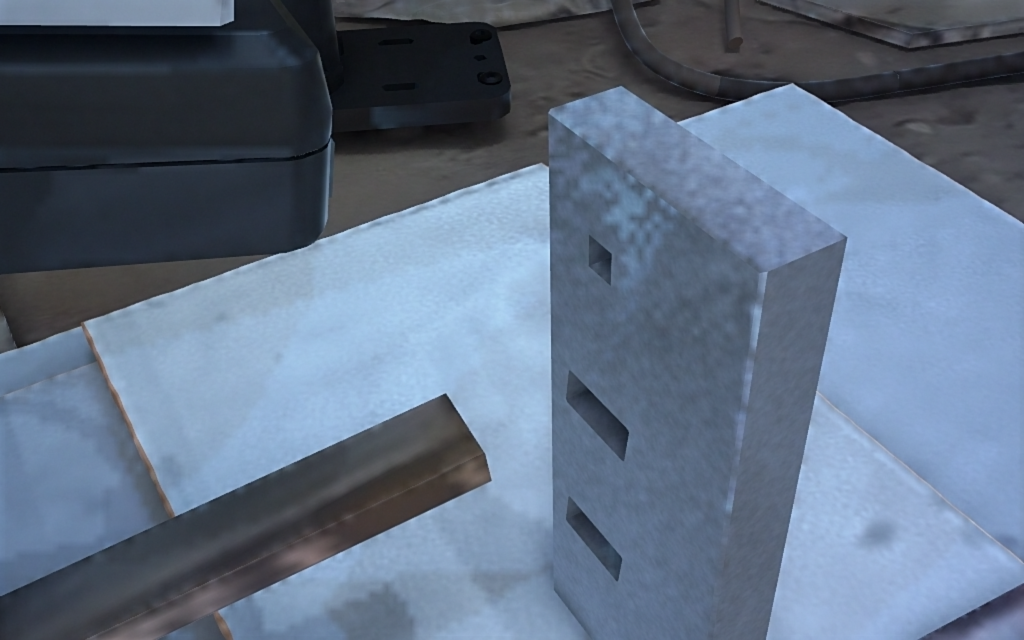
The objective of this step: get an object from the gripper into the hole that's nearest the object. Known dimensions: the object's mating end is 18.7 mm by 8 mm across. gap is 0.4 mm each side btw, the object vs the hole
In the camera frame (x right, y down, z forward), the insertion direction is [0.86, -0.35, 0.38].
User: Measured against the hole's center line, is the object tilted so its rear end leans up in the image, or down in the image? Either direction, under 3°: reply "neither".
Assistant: neither

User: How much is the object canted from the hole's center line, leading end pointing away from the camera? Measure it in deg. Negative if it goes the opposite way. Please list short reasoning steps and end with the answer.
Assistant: If it were straight, the object would be seen about 72° from end-on
It's seen about 85° from end-on
Its rear end leans 85 - 72 = 13° away from the camera, so its leading end points toward the camera
Answer: -13

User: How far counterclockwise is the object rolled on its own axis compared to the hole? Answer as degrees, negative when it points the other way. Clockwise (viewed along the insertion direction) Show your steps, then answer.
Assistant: Across its leading end, its midline runs from (464, 417) to (477, 451)
Matched to the hole, that would run from (465, 419) to (476, 449)
So it's rolled about 6° counterclockwise
Answer: 6

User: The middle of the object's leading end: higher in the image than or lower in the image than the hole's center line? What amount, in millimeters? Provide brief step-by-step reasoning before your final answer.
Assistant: Leading end at (471, 434), hole at (596, 415)
Gap along the axis ≈ 22.8 mm
Pushed straight in, it lands at (583, 384)
Its miss has a component of 32.6 px up in the image
Scale that way ≈ 5.7 px/mm
Offset = 32.6 / 5.7 = 5.7 mm
Answer: 5.7 mm higher
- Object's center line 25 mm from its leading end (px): (333, 498)
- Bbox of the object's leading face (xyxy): [450, 393, 493, 477]
